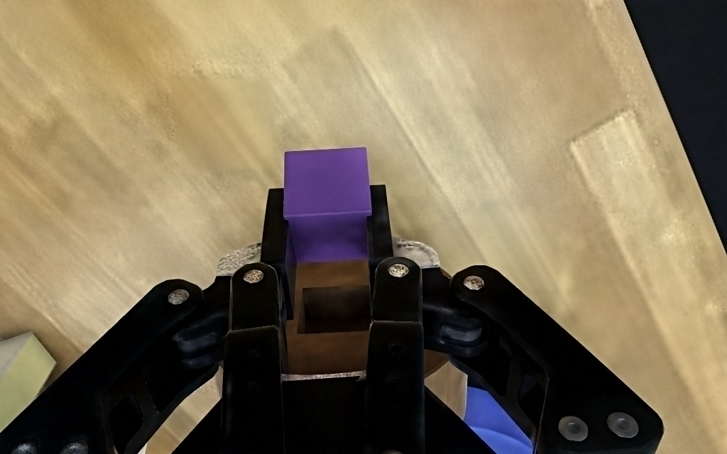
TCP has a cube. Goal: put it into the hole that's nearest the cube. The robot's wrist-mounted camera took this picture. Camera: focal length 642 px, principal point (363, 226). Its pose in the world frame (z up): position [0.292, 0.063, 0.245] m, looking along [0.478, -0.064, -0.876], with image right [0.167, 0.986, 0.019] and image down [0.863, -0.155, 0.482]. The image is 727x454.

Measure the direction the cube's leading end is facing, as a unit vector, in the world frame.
[0.89, -0.13, -0.43]

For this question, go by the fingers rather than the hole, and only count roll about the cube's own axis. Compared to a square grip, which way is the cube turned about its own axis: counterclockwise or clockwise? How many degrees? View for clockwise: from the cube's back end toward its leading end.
Counterclockwise, 1 deg

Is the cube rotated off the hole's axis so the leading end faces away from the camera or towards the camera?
Away

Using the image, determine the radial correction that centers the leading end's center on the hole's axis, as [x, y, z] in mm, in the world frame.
[0.0, 0.2, -0.2]

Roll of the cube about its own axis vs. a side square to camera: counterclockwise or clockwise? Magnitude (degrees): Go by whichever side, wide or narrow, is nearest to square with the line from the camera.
Clockwise, 3 deg

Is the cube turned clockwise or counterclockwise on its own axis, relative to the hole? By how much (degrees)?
Counterclockwise, 2 deg

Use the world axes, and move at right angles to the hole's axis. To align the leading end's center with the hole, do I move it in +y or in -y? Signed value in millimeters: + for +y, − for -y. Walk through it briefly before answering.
Move right ≈ 0.2 mm, along [0.12, 0.99, -0.06]
Move away from the camera ≈ 0.2 mm, along [-0.01, -0.06, -1.00]
y: 0.2 × 0.99 + 0.2 × -0.06 = 0.2 mm
Answer: 0.2

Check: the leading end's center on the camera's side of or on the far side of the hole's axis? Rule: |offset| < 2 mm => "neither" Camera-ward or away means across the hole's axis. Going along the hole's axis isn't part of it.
neither

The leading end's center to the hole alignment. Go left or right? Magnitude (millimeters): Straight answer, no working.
Right, 0.2 mm

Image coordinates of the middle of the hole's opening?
(338, 308)

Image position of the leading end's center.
(331, 229)

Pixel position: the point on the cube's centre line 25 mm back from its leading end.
(326, 181)

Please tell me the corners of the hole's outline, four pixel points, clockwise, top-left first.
(301, 288), (375, 284), (378, 330), (296, 334)

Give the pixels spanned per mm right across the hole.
2.8

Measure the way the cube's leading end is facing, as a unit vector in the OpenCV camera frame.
[0.02, 0.58, 0.81]

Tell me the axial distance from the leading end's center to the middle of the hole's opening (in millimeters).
32.1 mm

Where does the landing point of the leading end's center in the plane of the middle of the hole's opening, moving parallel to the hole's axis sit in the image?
(337, 308)

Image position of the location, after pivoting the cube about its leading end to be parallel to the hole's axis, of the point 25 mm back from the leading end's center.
(325, 159)
